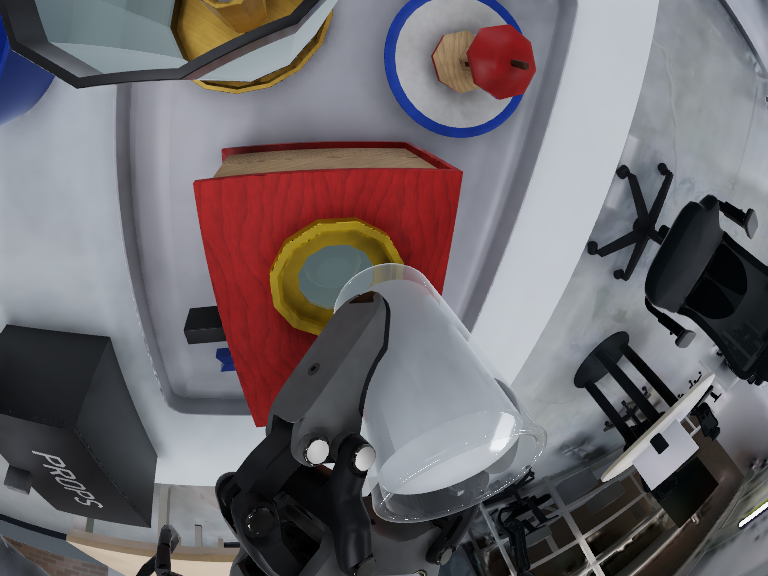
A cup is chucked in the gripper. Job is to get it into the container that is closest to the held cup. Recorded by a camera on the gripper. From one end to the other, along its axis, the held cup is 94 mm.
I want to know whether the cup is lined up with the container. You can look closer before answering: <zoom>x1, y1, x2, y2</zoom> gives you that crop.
<zoom>190, 130, 630, 570</zoom>
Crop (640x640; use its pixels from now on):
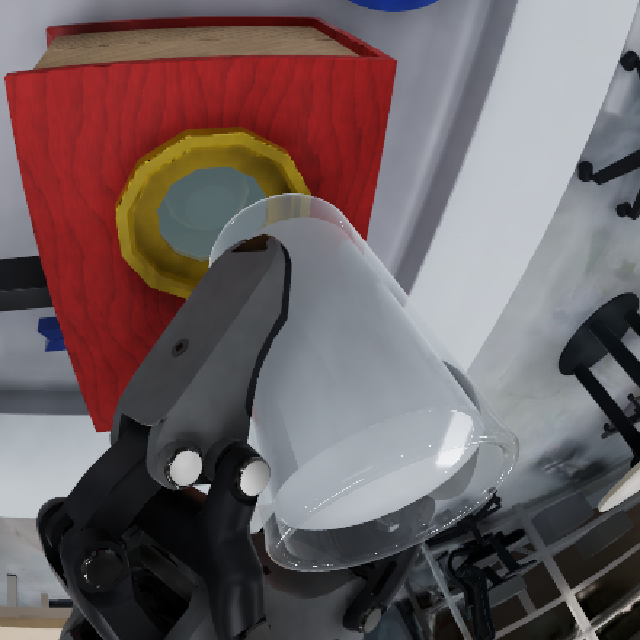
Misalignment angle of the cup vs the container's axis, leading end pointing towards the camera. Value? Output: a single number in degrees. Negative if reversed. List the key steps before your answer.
Leading end at [281, 255]
50 mm back along its center line: [333, 368]
If it were straight, that would be at [333, 370]
The difference has a component of 2.5 px towards the camera
At about 2.24 px/mm, that's 2.5 / 2.24 = 1.1 mm
Its rear end leans asin(1.1 / 50) = 1° that way, so its leading end points away from the camera
=> -1
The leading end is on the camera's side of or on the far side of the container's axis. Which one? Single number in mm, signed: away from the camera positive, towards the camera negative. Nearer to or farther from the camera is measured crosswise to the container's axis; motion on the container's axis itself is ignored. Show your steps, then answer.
Leading end at [281, 255], container at [215, 225]
Gap along the axis ≈ 5.8 mm
Pushed straight in, it lands at [276, 245]
Its miss has a component of 40.4 px away from the camera
Scale that way ≈ 2.46 px/mm
Offset = 40.4 / 2.46 = 16.4 mm
=> 16.4
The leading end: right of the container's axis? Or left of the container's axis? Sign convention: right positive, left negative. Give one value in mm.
16.3
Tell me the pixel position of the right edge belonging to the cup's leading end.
[347, 230]
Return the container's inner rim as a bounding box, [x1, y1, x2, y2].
[129, 146, 298, 291]
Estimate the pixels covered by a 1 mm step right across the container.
3.2
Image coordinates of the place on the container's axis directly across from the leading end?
[218, 235]
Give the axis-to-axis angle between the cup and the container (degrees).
1°
